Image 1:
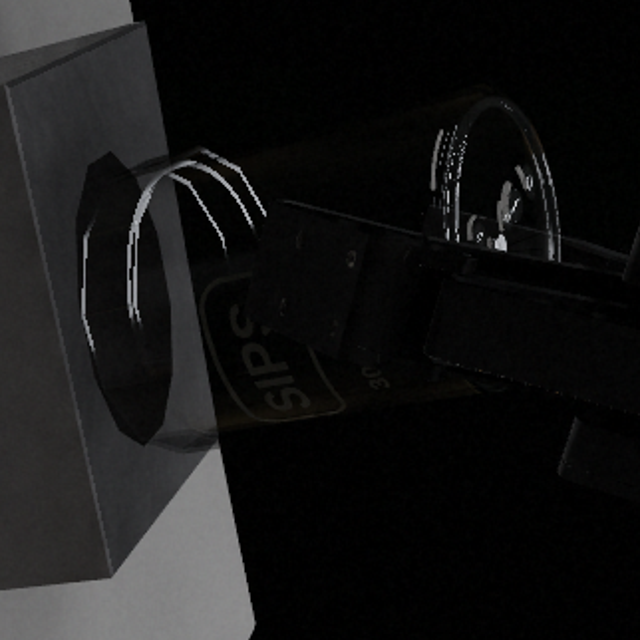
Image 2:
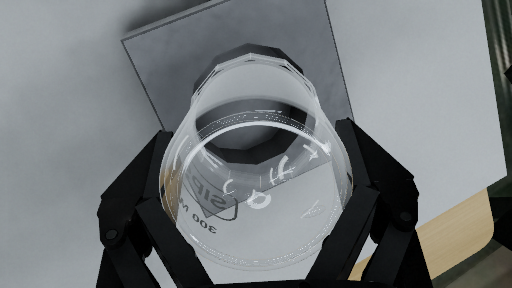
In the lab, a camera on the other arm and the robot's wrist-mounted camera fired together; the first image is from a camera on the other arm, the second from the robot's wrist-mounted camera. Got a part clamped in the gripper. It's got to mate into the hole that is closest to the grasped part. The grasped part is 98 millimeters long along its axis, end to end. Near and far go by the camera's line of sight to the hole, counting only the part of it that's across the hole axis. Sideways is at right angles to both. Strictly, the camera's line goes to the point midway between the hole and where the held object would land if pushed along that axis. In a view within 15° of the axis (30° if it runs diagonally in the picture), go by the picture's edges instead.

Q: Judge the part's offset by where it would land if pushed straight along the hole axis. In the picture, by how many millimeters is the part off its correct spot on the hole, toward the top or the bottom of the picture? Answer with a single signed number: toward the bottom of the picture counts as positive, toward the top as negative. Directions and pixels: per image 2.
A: +4.0 mm

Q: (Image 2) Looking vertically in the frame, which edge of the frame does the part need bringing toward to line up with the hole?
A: The top edge

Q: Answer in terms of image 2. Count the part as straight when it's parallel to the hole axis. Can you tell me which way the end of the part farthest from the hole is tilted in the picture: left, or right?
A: Left

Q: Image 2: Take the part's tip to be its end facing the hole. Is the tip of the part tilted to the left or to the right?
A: The tip is tilted to the right.

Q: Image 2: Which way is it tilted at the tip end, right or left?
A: right

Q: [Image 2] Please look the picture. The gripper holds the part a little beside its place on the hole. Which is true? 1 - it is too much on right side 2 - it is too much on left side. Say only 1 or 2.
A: 2
